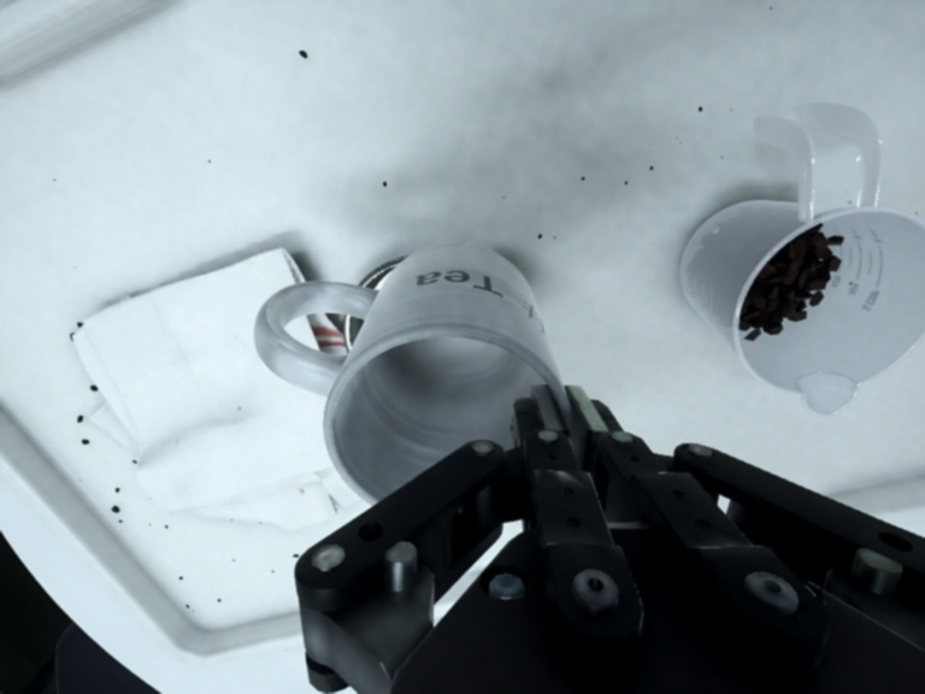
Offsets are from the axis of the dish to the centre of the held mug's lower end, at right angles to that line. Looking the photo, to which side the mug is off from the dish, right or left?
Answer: Right
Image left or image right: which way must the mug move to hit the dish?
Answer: Image left
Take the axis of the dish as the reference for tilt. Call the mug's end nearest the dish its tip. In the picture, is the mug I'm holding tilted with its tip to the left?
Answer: Yes
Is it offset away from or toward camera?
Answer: Toward
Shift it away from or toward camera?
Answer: Away
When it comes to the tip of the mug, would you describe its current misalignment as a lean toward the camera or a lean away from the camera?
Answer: Toward
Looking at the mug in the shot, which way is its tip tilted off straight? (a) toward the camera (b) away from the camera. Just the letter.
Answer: a
